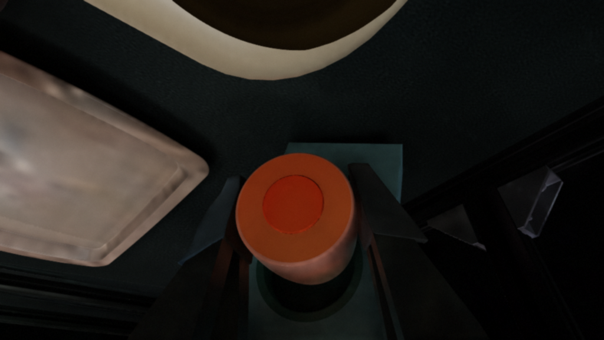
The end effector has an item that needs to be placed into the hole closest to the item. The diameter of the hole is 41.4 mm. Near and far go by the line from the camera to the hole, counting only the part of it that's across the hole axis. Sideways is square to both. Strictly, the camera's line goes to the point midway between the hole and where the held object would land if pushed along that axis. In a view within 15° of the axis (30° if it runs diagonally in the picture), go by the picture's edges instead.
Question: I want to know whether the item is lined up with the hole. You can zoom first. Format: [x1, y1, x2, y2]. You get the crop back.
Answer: [230, 100, 470, 340]
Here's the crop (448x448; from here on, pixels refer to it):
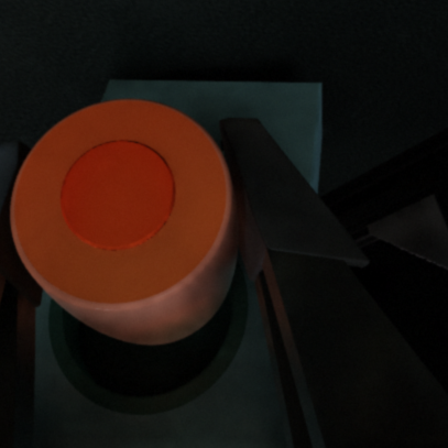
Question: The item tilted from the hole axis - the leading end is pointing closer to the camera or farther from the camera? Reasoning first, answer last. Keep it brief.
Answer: If it were straight, the item would be seen about 29° from end-on
It's seen about 17° from end-on
Its back end leans 29 - 17 = 12° closer to the camera, so its leading end points farther from the camera
Final answer: Farther
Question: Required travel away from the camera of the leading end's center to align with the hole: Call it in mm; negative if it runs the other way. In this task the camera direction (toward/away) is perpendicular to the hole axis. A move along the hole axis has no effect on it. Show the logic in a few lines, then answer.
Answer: Leading end at (151, 259), hole at (144, 302)
Gap along the axis ≈ 12.7 mm
Pushed straight in, it lands at (163, 282)
Its miss has a component of 7.0 px farther from the camera
Scale that way ≈ 3.9 px/mm
Offset = 7.0 / 3.9 = 1.8 mm
Final answer: -1.8
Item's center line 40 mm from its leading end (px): (117, 192)
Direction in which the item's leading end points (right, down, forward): [0.17, 0.47, 0.87]
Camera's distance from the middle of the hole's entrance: 13.8 cm
